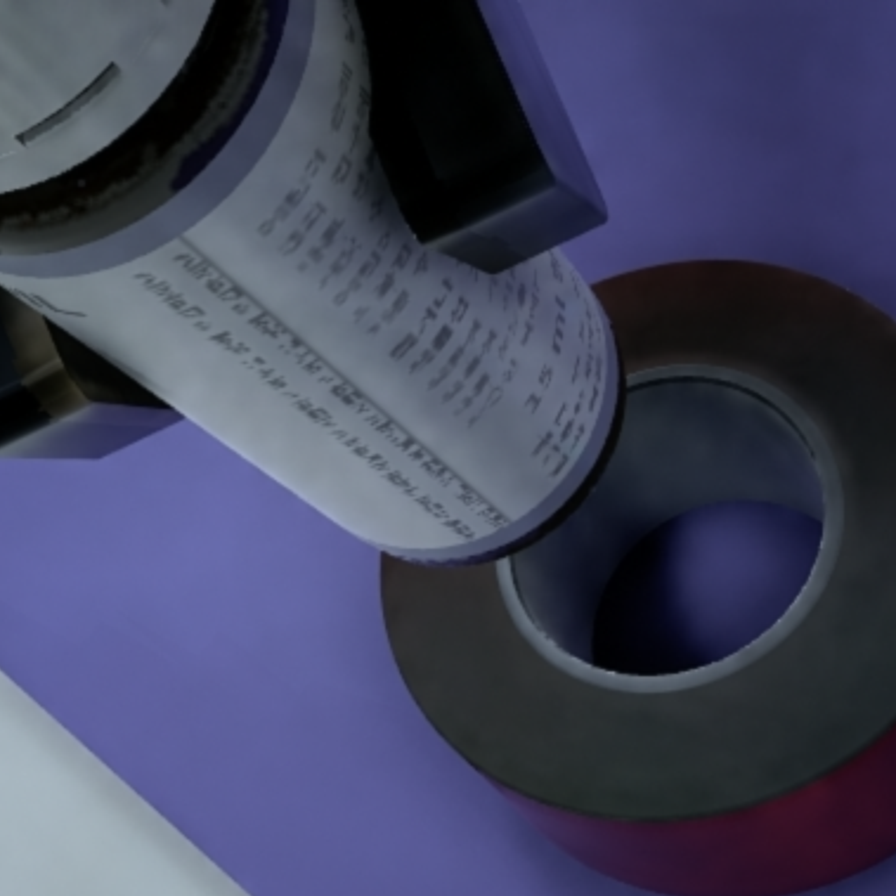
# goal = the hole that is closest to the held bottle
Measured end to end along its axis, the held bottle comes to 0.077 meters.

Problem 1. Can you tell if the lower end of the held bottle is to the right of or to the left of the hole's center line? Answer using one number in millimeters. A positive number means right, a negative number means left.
-5
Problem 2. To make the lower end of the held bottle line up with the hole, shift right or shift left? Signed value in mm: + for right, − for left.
5
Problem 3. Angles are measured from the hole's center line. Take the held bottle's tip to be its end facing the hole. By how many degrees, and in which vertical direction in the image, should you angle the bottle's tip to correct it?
9° down
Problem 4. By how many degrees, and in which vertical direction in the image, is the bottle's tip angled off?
9° up
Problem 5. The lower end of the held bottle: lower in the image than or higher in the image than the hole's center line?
lower
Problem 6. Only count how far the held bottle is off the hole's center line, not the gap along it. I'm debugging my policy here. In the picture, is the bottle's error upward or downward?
Downward
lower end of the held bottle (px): (469, 411)
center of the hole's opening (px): (661, 522)
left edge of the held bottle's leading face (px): (317, 443)
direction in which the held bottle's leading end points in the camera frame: [0.40, 0.25, 0.88]
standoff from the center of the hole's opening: 35 mm
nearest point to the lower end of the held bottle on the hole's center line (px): (534, 319)
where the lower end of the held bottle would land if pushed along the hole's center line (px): (607, 601)
